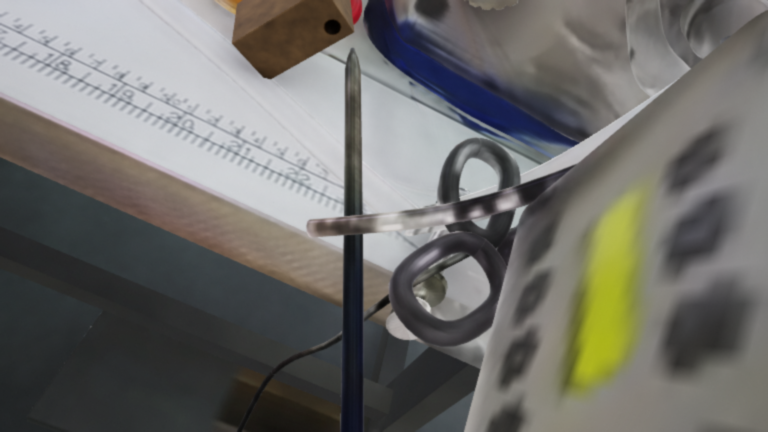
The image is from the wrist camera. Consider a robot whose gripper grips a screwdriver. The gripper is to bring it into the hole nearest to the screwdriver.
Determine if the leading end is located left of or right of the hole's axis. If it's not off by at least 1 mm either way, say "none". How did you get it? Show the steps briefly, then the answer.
Leading end at (352, 48), hole at (332, 27)
Gap along the axis ≈ 21.3 mm
Pushed straight in, it lands at (349, 20)
Its miss has a component of 17.4 px right
Scale that way ≈ 2.29 px/mm
Offset = 17.4 / 2.29 = 7.6 mm
Answer: Right
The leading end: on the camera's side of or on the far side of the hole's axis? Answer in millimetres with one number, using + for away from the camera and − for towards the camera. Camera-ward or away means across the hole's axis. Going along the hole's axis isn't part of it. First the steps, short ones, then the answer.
Leading end at (352, 48), hole at (332, 27)
Gap along the axis ≈ 21.3 mm
Pushed straight in, it lands at (349, 20)
Its miss has a component of 5.4 px towards the camera
Scale that way ≈ 2.09 px/mm
Offset = 5.4 / 2.09 = 2.6 mm
Answer: -2.6
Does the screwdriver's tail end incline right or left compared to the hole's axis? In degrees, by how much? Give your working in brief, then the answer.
Leading end at (352, 48)
50 mm back along its center line: (351, 147)
If it were straight, that would be at (362, 131)
The difference has a component of 12.4 px left
At about 2.8 px/mm, that's 12.4 / 2.8 = 4.4 mm
Its tail end leans asin(4.4 / 50) = 5° that way, so its leading end points right
Answer: Left, 5 deg
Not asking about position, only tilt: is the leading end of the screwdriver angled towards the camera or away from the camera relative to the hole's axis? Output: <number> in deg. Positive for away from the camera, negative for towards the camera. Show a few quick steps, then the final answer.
Leading end at (352, 48)
50 mm back along its center line: (351, 147)
If it were straight, that would be at (362, 131)
The difference has a component of 16.4 px away from the camera
At about 2.06 px/mm, that's 16.4 / 2.06 = 8.0 mm
Its tail end leans asin(8.0 / 50) = 9° that way, so its leading end points towards the camera
Answer: -9
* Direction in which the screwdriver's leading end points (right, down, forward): [-0.02, -0.87, 0.48]
